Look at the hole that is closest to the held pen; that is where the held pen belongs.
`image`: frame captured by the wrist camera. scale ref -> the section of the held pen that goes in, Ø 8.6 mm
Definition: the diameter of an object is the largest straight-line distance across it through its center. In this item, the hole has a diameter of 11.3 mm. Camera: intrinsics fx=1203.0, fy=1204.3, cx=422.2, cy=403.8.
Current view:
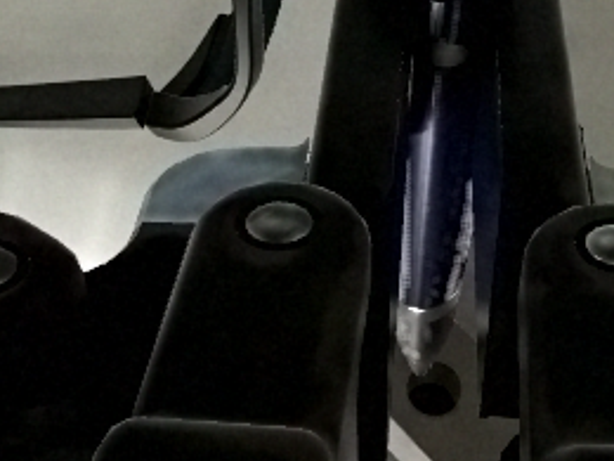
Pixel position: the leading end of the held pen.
[418, 371]
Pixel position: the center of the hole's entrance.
[434, 388]
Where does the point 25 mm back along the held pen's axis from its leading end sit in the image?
[422, 332]
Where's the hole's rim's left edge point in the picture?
[406, 388]
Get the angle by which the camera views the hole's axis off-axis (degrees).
11.5 degrees
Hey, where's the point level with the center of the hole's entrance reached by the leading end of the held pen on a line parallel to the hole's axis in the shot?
[416, 386]
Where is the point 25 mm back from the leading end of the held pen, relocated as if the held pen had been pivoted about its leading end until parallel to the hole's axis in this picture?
[423, 341]
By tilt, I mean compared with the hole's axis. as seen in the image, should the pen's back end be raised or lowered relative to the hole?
it should be lowered.
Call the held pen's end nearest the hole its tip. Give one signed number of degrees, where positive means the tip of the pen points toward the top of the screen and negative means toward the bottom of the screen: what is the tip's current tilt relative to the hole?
-3.5
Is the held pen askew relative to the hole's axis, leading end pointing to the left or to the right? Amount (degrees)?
right, 0.6 degrees
